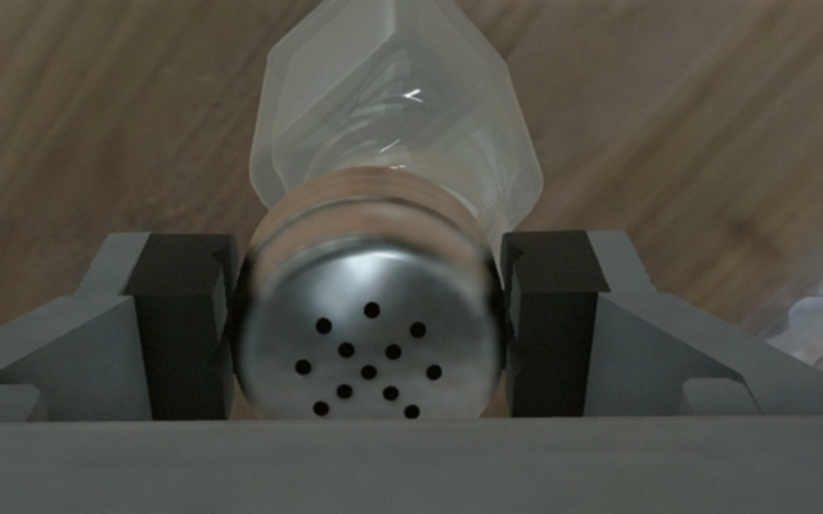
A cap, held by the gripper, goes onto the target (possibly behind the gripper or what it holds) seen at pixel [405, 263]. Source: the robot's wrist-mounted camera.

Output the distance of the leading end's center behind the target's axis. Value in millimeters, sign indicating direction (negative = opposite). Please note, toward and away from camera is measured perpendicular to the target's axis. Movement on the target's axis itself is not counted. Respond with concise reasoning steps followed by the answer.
Leading end at (370, 288), target at (405, 263)
Gap along the axis ≈ 7.6 mm
Pushed straight on, it lands at (369, 260)
Its miss has a component of 4.7 px toward the viewer
Scale that way ≈ 6.45 px/mm
Offset = 4.7 / 6.45 = 0.7 mm
So: -0.7
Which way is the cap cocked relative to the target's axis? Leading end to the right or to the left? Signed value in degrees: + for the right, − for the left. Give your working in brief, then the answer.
Leading end at (370, 288)
20 mm back along its center line: (368, 361)
If it were straight, that would be at (371, 380)
The difference has a component of 1.4 px to the left
At about 9.15 px/mm, that's 1.4 / 9.15 = 0.2 mm
Its back end leans asin(0.2 / 20) = 1° that way, so its leading end points to the right
So: 1
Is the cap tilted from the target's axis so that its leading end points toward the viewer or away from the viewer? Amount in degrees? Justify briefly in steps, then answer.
Leading end at (370, 288)
20 mm back along its center line: (368, 361)
If it were straight, that would be at (371, 380)
The difference has a component of 18.1 px toward the viewer
At about 7.52 px/mm, that's 18.1 / 7.52 = 2.4 mm
Its back end leans asin(2.4 / 20) = 7° that way, so its leading end points away from the viewer
So: away, 7 degrees
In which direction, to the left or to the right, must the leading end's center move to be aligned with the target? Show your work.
Leading end at (370, 288), target at (405, 263)
Gap along the axis ≈ 7.6 mm
Pushed straight on, it lands at (369, 260)
Its miss has a component of 35.6 px to the left
Scale that way ≈ 7.36 px/mm
Offset = 35.6 / 7.36 = 4.8 mm
So: right
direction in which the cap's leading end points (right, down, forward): [-0.03, -0.37, 0.93]
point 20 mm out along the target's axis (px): (412, 345)
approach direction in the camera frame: [-0.05, -0.47, 0.88]
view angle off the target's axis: 29 degrees
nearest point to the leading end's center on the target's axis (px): (407, 291)
